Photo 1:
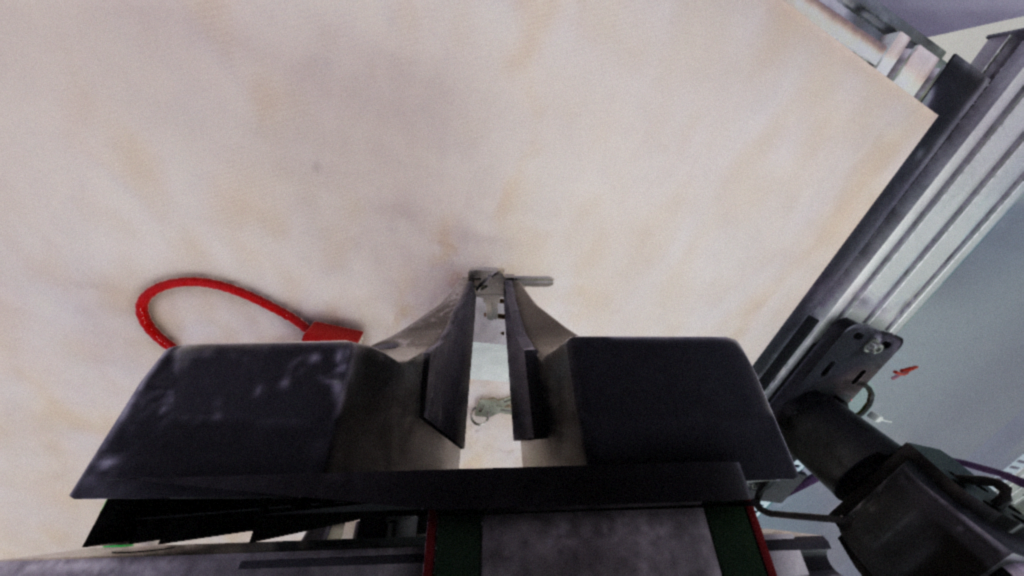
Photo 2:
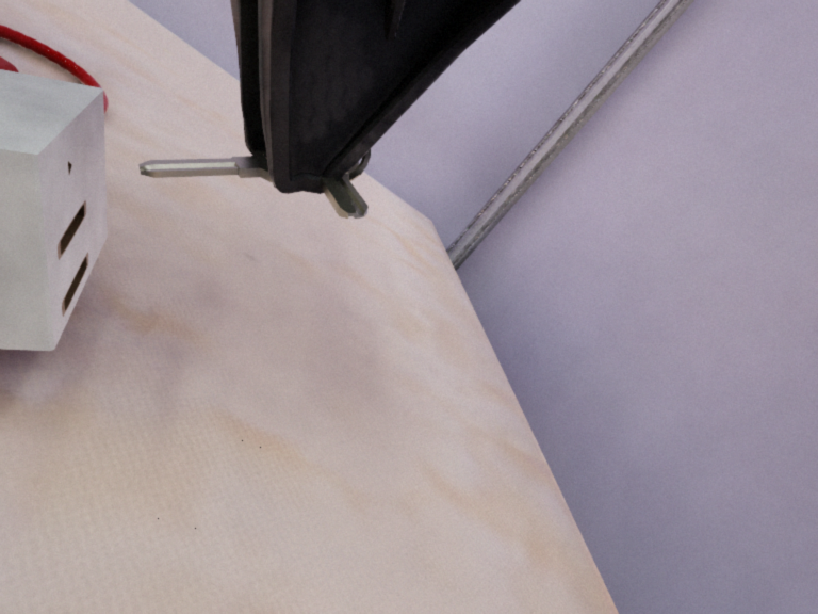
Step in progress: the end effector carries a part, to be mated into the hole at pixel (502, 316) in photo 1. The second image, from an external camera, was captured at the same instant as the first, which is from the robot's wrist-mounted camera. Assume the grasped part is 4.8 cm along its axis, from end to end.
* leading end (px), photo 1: (492, 319)
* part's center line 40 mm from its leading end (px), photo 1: (490, 274)
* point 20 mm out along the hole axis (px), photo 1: (509, 294)
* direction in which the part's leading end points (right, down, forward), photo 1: [-0.03, 0.56, 0.83]
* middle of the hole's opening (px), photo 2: (73, 227)
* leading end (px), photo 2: (139, 169)
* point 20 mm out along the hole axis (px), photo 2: (188, 240)
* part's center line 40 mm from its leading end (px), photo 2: (333, 164)
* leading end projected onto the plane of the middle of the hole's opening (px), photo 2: (80, 161)
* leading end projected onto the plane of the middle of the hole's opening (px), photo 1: (489, 330)
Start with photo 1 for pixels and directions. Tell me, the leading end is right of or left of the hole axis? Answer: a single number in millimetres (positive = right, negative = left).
-4.8
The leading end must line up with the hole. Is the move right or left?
right
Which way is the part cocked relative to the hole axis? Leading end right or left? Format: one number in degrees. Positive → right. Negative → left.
+9
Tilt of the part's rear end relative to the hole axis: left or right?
left
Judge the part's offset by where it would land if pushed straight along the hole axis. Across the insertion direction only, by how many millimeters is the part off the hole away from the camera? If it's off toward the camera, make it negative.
-11.9 mm
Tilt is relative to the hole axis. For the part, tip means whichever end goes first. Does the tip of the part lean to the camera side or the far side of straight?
It leans to the far side, by 10°.
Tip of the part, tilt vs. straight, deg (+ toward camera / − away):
-10°
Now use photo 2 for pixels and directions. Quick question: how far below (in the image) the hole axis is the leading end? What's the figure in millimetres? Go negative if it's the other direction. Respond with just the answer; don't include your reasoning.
-12.5
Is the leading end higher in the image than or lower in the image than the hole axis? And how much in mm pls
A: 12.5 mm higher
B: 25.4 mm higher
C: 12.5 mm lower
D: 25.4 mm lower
A
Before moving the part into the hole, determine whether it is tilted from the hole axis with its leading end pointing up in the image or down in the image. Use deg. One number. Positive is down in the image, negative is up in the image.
+11
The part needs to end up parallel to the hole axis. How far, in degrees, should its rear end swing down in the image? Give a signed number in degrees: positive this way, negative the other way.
+11
